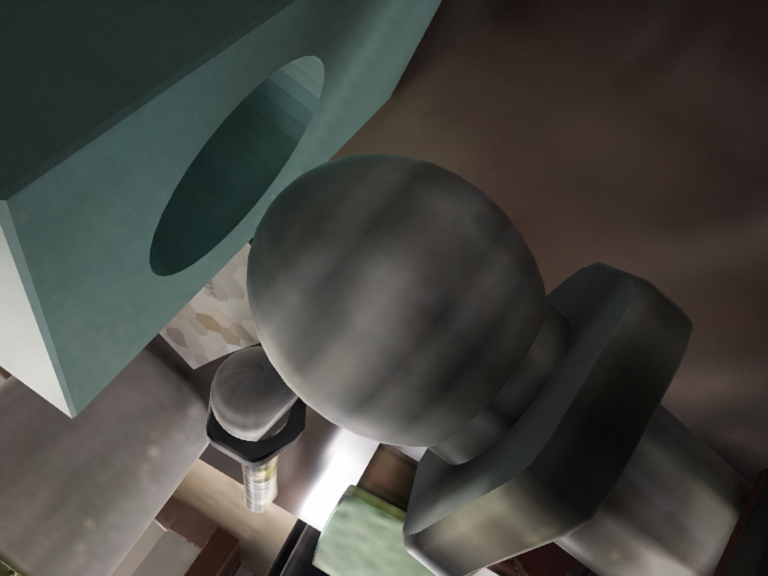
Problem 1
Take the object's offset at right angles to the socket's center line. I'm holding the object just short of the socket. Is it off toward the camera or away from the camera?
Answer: It's off toward the camera.

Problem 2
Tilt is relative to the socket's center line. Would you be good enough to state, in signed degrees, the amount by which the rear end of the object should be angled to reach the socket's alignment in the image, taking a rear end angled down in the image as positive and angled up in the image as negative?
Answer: -2°

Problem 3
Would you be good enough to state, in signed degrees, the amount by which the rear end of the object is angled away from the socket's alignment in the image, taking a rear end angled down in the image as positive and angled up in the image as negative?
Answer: +2°
